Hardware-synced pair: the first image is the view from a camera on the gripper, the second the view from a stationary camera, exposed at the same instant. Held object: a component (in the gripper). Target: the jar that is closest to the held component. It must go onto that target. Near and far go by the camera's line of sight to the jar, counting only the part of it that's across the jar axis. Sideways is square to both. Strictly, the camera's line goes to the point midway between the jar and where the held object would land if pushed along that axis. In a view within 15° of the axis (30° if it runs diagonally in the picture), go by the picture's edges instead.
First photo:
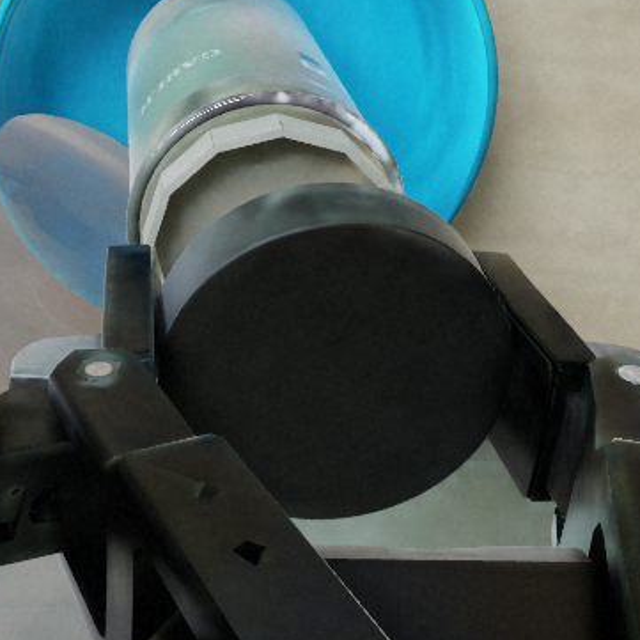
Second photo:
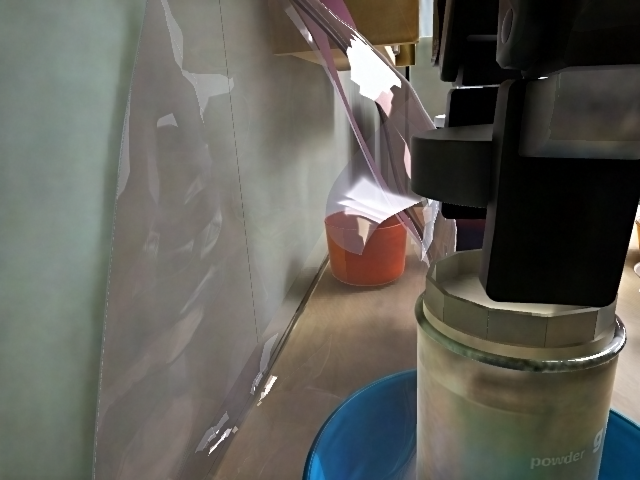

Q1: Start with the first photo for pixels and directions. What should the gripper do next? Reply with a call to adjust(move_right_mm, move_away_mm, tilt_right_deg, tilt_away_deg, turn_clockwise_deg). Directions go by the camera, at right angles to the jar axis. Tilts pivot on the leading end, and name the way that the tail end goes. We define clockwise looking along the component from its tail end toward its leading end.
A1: adjust(-2.7, -2.4, 0, 0, 0)
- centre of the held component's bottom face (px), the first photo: (318, 334)
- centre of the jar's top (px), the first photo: (274, 251)
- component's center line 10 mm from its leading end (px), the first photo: (331, 373)
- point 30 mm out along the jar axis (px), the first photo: (303, 347)
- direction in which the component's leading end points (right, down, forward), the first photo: [-0.01, -0.43, 0.90]
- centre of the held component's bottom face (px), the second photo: (520, 184)
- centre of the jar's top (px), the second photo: (513, 275)
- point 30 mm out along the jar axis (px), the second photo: (523, 157)
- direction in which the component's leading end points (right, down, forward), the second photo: [0.07, 0.95, 0.30]
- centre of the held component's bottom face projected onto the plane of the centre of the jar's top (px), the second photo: (512, 281)
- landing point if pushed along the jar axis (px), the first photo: (293, 258)
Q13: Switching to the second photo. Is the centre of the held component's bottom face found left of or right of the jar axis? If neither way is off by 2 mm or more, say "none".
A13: none
